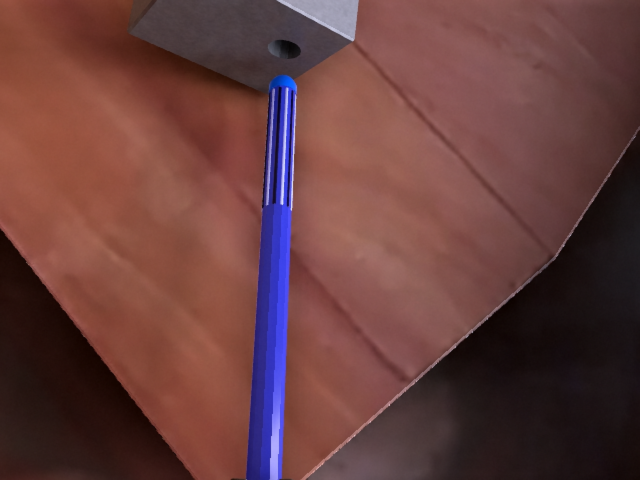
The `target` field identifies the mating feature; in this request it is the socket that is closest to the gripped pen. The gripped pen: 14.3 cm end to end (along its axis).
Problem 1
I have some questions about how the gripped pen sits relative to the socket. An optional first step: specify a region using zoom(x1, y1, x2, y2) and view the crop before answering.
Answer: zoom(150, 0, 390, 240)
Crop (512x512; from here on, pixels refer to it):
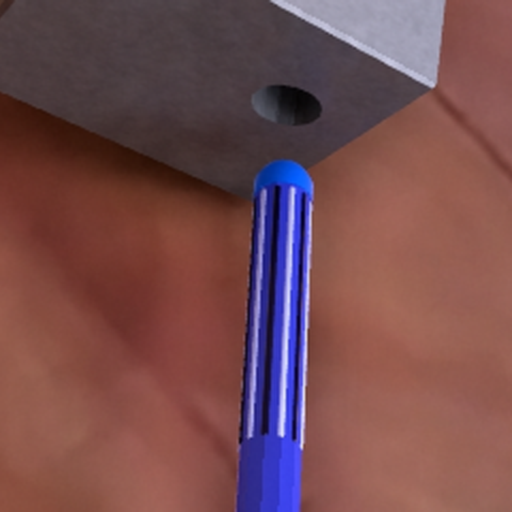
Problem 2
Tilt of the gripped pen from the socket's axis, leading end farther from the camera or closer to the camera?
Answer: farther
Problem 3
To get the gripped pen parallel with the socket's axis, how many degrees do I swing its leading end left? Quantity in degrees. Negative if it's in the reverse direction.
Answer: -4
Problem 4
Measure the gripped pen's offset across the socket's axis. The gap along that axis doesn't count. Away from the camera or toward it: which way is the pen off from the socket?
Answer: away
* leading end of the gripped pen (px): (284, 174)
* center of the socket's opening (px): (286, 105)
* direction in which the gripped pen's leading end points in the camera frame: [0.01, -0.89, 0.46]
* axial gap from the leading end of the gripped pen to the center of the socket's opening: 6 mm
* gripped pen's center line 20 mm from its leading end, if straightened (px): (262, 332)
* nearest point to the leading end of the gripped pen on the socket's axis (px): (279, 155)
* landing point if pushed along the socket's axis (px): (290, 126)
